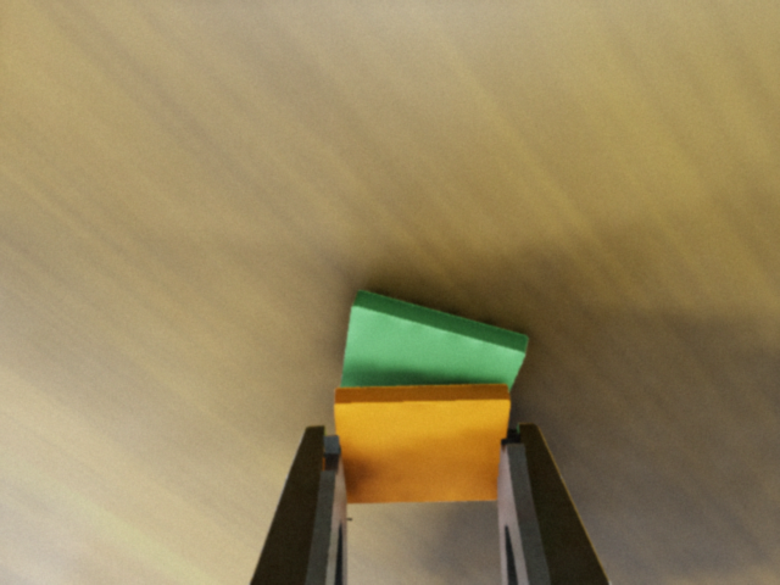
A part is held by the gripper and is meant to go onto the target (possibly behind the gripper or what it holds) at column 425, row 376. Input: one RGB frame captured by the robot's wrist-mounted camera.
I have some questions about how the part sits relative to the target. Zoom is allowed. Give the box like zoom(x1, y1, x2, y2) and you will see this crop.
zoom(270, 170, 650, 550)
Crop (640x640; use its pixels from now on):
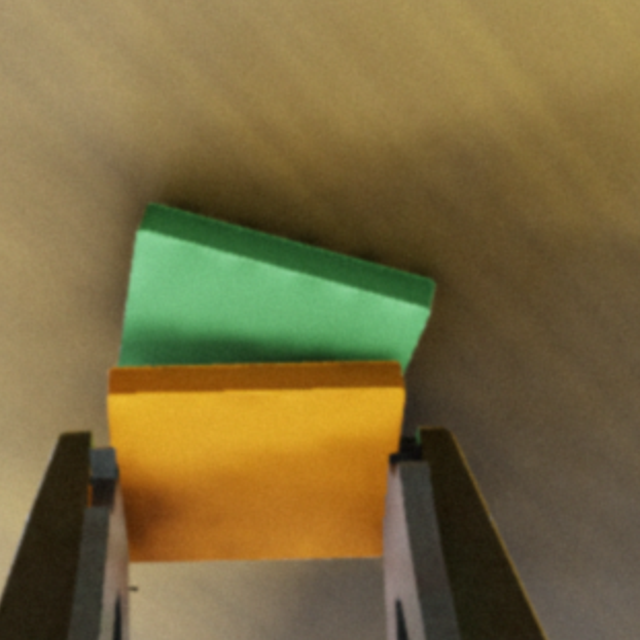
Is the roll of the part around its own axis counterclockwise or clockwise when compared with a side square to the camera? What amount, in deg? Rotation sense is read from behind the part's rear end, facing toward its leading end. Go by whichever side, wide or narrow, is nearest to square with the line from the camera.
clockwise, 3°
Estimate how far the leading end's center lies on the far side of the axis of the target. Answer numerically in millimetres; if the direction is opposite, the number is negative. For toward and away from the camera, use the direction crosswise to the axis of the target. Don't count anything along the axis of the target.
8.1
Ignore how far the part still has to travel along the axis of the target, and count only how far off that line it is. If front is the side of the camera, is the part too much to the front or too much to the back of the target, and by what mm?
Too much to the back, 8.1 mm.
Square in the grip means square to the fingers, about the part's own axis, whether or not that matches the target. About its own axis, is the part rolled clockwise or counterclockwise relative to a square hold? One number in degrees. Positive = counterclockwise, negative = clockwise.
-2
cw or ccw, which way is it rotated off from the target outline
ccw
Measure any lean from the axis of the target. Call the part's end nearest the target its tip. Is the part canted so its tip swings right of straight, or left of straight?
Left
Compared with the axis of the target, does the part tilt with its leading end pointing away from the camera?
yes
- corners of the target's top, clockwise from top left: [135, 229], [432, 312], [370, 452], [114, 380]
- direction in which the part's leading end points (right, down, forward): [-0.02, -0.70, 0.72]
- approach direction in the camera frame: [0.25, -0.77, 0.59]
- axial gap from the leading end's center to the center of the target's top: 5.6 mm
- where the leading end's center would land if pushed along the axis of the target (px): [266, 399]
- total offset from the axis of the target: 8.3 mm
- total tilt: 18°
